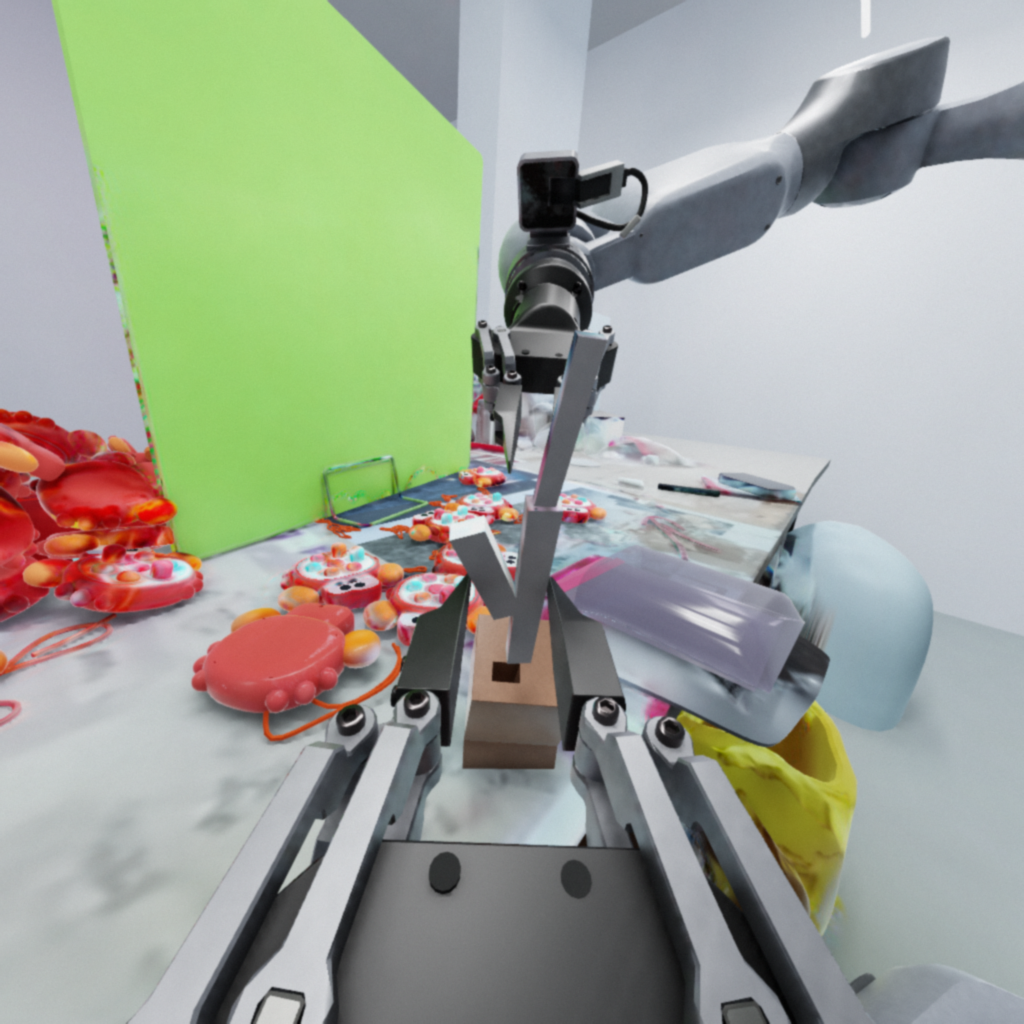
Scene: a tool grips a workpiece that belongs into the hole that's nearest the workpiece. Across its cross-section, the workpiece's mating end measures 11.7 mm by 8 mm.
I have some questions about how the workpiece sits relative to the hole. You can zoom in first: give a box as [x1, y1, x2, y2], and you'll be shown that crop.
[440, 590, 570, 720]
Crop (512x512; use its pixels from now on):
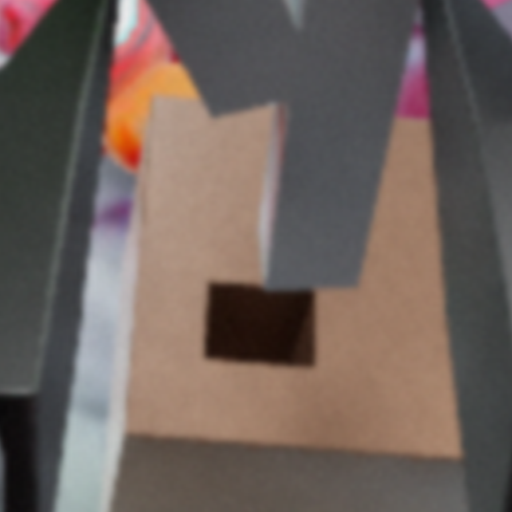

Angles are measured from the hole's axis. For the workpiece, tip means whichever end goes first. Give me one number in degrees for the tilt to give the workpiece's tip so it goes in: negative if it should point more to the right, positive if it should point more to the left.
+3°

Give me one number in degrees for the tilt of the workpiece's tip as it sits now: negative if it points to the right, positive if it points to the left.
-3°

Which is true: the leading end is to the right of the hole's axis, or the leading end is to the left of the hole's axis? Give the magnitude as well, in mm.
right, 3.1 mm

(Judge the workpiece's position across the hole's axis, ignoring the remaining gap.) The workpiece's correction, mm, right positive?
-3.1 mm

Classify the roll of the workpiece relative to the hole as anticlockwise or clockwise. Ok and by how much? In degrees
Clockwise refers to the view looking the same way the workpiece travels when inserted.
anticlockwise, 5°

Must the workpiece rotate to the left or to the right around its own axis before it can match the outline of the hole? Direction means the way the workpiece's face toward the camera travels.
left

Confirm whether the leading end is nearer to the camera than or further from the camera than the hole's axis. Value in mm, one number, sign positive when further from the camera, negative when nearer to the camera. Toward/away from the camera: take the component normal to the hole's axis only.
0.0
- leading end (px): (307, 257)
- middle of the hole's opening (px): (260, 323)
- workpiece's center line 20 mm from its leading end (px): (327, 163)
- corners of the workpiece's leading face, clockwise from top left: (258, 228), (350, 225), (357, 288), (263, 291)
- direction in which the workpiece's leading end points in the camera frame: [-0.10, 0.75, 0.65]
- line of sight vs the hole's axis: 28°
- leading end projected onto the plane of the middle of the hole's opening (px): (283, 332)
